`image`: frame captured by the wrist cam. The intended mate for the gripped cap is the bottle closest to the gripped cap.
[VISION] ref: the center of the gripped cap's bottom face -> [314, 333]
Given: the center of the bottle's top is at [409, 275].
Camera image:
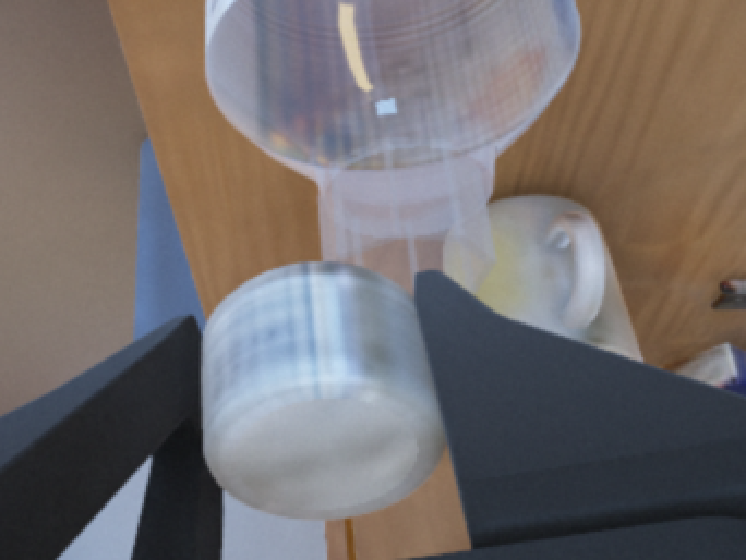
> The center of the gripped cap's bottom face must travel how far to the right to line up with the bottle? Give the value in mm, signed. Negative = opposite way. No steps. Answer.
13.4

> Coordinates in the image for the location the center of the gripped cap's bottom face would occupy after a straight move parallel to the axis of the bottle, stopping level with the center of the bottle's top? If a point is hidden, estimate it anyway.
[309, 262]

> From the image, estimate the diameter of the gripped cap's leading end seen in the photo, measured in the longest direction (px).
208

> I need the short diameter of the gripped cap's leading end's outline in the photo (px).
140

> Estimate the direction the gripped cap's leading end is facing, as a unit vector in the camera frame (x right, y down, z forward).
[-0.03, -0.63, 0.77]

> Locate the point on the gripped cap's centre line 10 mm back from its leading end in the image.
[320, 393]

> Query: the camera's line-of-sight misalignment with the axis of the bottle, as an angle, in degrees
62.5

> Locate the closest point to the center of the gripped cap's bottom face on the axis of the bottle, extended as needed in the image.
[417, 344]

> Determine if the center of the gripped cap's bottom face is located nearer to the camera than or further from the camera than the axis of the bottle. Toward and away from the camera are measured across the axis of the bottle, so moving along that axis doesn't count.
Nearer

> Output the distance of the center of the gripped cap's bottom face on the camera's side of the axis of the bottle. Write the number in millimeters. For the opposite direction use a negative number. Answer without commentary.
6.4

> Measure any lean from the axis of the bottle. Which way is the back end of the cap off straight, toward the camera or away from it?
Toward the camera, by 17.1°.

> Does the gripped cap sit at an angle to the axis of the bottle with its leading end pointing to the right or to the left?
Left

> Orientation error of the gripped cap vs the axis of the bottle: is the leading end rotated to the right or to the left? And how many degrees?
2.0° left

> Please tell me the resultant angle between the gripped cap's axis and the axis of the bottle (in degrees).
17.2
